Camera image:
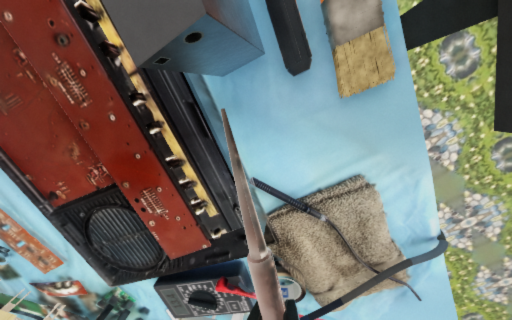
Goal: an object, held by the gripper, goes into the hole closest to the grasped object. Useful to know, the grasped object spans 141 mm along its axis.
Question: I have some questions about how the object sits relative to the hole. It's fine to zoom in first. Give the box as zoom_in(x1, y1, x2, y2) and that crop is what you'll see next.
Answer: zoom_in(120, 30, 300, 210)
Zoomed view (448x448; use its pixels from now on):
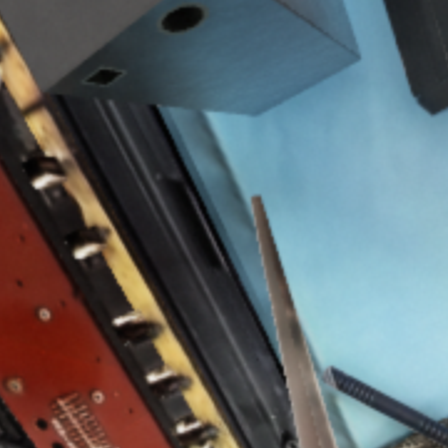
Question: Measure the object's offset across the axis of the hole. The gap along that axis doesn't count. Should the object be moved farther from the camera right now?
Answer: No
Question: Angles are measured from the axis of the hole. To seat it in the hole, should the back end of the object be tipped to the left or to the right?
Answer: right
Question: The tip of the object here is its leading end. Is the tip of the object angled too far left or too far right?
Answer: Too far right
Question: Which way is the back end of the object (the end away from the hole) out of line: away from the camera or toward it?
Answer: Toward it
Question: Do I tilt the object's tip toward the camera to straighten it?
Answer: Yes.
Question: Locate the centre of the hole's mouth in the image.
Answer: [183, 19]
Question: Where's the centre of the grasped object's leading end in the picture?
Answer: [255, 196]
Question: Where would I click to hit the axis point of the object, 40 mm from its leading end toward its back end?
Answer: [308, 407]
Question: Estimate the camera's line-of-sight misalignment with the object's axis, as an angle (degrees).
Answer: 76°
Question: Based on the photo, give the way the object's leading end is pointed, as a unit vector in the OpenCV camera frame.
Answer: [-0.23, -0.97, -0.08]
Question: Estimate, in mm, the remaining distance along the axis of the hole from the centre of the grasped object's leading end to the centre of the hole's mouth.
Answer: 28.2 mm
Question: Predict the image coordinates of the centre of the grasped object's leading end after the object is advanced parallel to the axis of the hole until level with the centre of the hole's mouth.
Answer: [183, 25]
